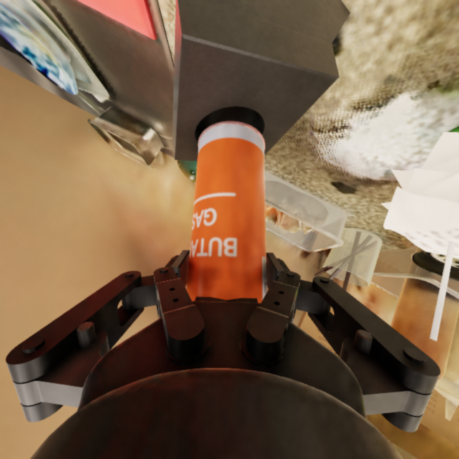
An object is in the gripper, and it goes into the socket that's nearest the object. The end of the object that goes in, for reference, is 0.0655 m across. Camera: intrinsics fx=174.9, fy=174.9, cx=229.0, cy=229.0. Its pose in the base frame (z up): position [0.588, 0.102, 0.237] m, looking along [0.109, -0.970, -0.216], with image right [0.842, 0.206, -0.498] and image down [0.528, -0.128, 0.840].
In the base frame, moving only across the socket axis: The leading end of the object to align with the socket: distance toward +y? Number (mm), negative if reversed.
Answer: 5.0

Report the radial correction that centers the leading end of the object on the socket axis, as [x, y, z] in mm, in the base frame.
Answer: [-0.9, 5.0, 0.7]

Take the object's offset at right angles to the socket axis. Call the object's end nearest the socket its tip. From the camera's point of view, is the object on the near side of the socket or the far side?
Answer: The far side.

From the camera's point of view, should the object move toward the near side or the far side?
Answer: Toward the near side.

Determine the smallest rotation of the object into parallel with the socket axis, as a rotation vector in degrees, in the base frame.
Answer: [4, 11, -4]

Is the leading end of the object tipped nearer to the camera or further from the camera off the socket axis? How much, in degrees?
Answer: further, 9 degrees

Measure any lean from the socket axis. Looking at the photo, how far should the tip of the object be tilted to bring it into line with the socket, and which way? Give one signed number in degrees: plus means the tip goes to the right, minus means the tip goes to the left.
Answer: -9°

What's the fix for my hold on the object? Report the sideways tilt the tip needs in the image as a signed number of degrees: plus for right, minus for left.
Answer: -9°

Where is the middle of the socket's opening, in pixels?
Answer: [229, 134]

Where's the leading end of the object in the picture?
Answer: [231, 147]

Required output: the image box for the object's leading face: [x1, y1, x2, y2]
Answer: [198, 119, 265, 166]

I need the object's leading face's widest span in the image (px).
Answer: 67 px

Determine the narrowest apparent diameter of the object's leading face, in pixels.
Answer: 47 px

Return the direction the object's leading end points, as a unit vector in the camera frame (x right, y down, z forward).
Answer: [0.03, -0.97, 0.24]

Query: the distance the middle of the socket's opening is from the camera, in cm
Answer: 19.3 cm

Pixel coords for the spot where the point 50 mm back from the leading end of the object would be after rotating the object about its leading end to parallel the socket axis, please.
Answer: [238, 196]
